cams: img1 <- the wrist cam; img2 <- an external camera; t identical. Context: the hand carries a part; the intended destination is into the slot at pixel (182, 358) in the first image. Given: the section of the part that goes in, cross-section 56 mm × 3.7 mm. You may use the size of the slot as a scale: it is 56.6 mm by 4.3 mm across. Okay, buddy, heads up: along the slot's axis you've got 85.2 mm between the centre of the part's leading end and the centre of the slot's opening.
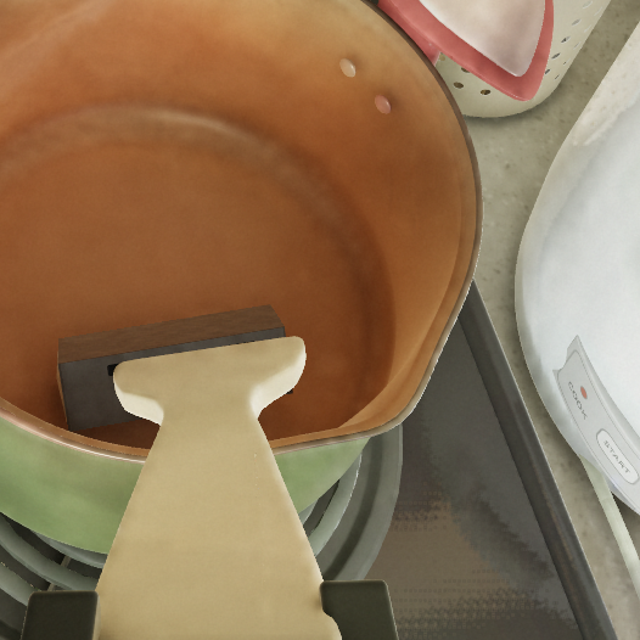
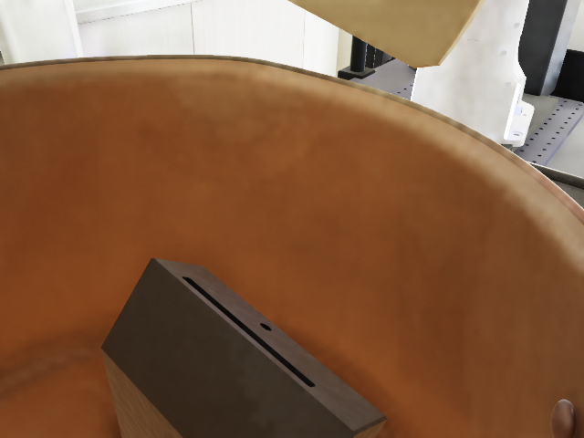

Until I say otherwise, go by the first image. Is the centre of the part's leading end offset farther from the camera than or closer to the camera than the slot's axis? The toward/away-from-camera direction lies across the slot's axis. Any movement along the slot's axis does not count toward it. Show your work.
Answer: The first image: leading end at x=210, y=351, slot at x=182, y=358
The second image: leading end at x=342, y=30, slot at x=243, y=327
Let g be the gap along the axis, d the offset away from the first image's camera, and s the offset to the right in the first image
s ≈ 9.7 mm
In the first image it looks 0.5 mm out along the axis: 0.29 g + 0.96 d - 0.03 s = 0.5
In the second image it looks 74.5 mm out along the axis: 0.95 g + 0.3 d + 0.09 s = 74.5
Solving: g = 85.4 mm, d = -25.0 mm
=> closer
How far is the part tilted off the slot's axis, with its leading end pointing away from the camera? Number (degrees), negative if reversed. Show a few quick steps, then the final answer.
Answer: Leading end at x=210, y=351
50 mm back along its center line: x=209, y=373
If it were straight, that would be at x=230, y=401
The difference has a component of 31.9 px closer to the camera
At about 3.53 px/mm, that's 31.9 / 3.53 = 9.0 mm
Its tail end leans asin(9.0 / 50) = 10° that way, so its leading end points farther from the camera
=> 10
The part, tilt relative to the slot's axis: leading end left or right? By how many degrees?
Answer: right, 3°
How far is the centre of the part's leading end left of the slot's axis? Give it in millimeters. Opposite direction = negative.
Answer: -9.7
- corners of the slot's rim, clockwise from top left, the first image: x=106, y=365, x=255, y=340, x=257, y=351, x=108, y=376
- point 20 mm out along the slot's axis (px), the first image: x=187, y=373
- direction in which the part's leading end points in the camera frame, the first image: [-0.04, -0.01, 1.00]
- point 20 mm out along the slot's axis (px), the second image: x=276, y=271
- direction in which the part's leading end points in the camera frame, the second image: [-0.48, 0.83, 0.29]
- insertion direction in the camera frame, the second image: [-0.51, 0.86, 0.10]
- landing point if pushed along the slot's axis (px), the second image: x=177, y=316
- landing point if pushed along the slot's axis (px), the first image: x=186, y=289
